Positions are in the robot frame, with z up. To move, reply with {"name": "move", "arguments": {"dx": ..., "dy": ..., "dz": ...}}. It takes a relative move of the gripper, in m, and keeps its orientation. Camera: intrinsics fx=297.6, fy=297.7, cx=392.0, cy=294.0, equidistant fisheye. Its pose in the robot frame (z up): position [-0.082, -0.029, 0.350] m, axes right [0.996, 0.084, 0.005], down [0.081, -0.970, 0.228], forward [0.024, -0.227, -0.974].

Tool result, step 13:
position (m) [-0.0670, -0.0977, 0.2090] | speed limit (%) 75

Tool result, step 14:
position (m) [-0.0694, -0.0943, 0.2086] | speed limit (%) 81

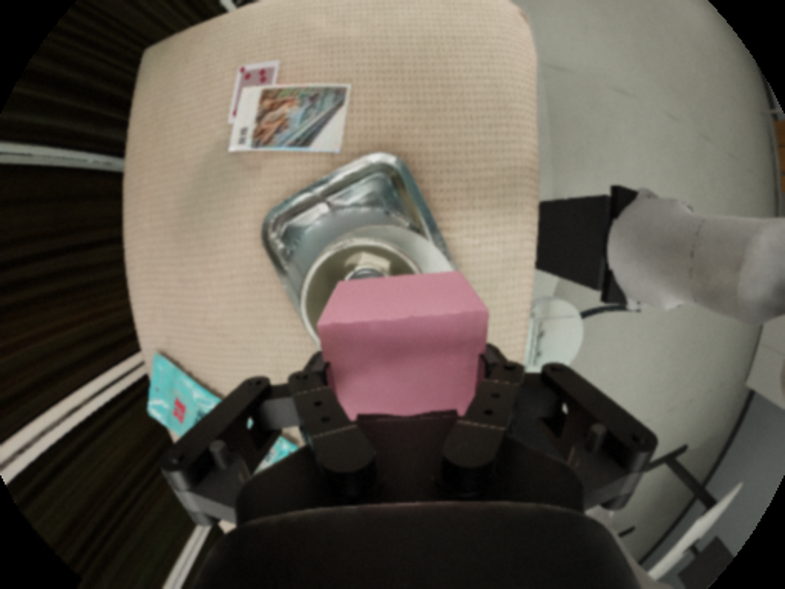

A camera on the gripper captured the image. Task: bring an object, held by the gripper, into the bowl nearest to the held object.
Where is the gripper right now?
[-0.0694, -0.0943, 0.2086]
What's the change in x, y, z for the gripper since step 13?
[-0.0024, 0.0034, -0.0004]
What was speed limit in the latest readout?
81%
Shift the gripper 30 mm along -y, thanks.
{"name": "move", "arguments": {"dx": 0.0000, "dy": -0.0300, "dz": 0.0000}}
